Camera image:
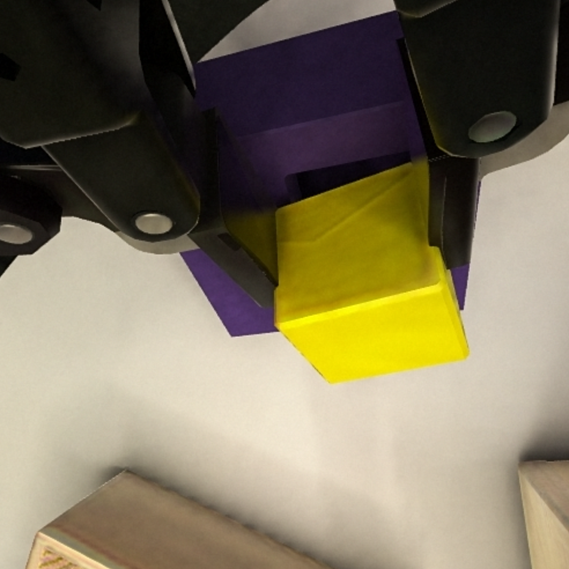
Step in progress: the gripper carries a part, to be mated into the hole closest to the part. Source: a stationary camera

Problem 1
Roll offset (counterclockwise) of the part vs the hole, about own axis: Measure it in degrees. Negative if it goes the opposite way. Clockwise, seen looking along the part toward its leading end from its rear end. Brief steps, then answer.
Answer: Across its leading end, its midline runs from (298, 245) to (431, 204)
Matched to the hole, that would run from (293, 237) to (433, 214)
So it's rolled about 12° counterclockwise
Answer: 12
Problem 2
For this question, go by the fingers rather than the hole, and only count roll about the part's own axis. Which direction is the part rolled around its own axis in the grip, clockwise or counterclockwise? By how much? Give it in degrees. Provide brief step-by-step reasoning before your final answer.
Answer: Across its leading end, its midline runs from (298, 245) to (431, 204)
Square in the fingers, that would run from (295, 240) to (433, 210)
So it's rolled about 7° counterclockwise
Answer: counterclockwise, 7 degrees
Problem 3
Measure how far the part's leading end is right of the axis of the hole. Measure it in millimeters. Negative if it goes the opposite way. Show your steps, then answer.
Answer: Leading end at (361, 226), hole at (366, 211)
Gap along the axis ≈ 4.6 mm
Pushed straight in, it lands at (359, 211)
Its miss has a component of 6.9 px left
Scale that way ≈ 4.57 px/mm
Offset = 6.9 / 4.57 = 1.5 mm
Answer: -1.5
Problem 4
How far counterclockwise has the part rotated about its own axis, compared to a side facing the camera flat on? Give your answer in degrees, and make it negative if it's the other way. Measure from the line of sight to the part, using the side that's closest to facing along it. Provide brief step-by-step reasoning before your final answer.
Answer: Across its leading end, its midline runs from (298, 245) to (431, 204)
Square to the camera, that would run from (293, 236) to (433, 215)
So it's rolled about 13° counterclockwise
Answer: 13
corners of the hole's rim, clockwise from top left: (283, 175), (443, 143), (438, 242), (308, 261)
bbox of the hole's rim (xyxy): [283, 143, 443, 261]
